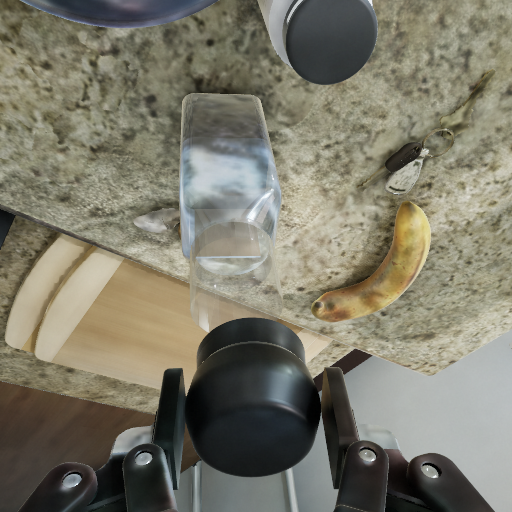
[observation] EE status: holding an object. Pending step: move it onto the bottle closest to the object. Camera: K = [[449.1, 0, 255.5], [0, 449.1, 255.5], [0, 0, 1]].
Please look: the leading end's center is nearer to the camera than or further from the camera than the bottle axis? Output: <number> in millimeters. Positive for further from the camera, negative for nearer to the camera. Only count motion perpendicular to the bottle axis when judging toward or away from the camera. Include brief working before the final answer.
Leading end at (251, 358), bottle at (237, 311)
Gap along the axis ≈ 23.4 mm
Pushed straight on, it lands at (246, 316)
Its miss has a component of 5.9 px further from the camera
Scale that way ≈ 1.31 px/mm
Offset = 5.9 / 1.31 = 4.5 mm
So: 4.5

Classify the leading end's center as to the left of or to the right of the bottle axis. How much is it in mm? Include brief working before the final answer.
Leading end at (251, 358), bottle at (237, 311)
Gap along the axis ≈ 23.4 mm
Pushed straight on, it lands at (246, 316)
Its miss has a component of 8.8 px to the right
Scale that way ≈ 2.12 px/mm
Offset = 8.8 / 2.12 = 4.2 mm
So: right, 4.2 mm

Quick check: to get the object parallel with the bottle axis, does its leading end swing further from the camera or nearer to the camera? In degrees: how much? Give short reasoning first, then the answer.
If it were straight, the object would be seen about 58° from end-on
It's seen about 45° from end-on
Its back end leans 58 - 45 = 13° nearer to the camera, so its leading end points further from the camera
So: nearer, 13°

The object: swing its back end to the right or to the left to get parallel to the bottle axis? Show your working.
Leading end at (251, 358)
30 mm back along its center line: (253, 415)
If it were straight, that would be at (257, 424)
The difference has a component of 4.0 px to the left
At about 2.59 px/mm, that's 4.0 / 2.59 = 1.5 mm
Its back end leans asin(1.5 / 30) = 3° that way, so its leading end points to the right
So: right
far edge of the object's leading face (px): (253, 395)
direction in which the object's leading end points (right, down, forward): [-0.04, -0.53, 0.85]
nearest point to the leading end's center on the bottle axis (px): (241, 354)
